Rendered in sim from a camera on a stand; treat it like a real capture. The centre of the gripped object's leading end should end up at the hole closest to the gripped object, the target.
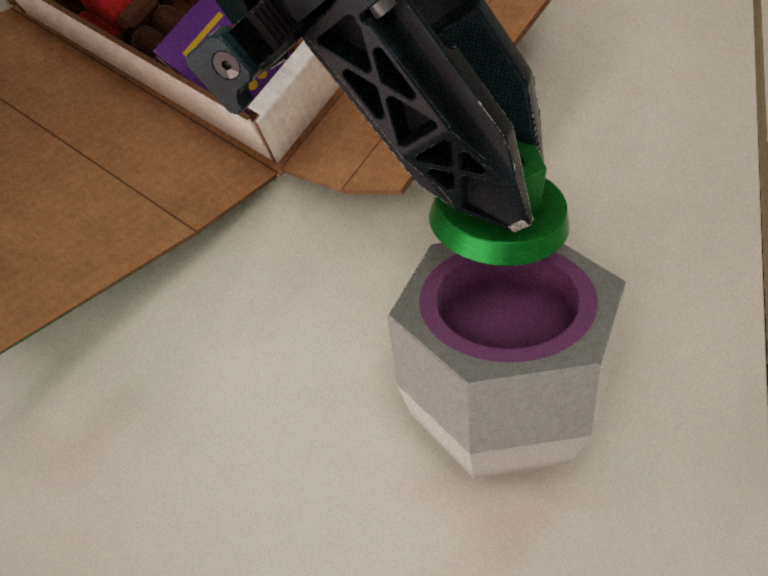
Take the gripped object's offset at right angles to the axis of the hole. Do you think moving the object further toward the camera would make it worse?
No

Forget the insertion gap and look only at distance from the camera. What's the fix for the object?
Move it toward the camera.

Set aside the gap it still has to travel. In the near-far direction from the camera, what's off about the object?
It's too far from the camera.

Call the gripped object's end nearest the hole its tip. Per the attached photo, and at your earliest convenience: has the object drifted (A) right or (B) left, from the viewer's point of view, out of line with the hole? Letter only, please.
B

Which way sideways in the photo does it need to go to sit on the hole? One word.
right

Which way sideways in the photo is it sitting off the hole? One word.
left

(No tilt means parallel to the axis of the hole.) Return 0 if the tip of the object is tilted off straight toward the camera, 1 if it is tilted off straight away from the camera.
1

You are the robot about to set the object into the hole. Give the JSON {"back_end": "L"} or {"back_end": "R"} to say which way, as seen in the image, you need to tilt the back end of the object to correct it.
{"back_end": "L"}

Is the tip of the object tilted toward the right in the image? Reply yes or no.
no

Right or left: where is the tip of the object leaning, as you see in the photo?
left
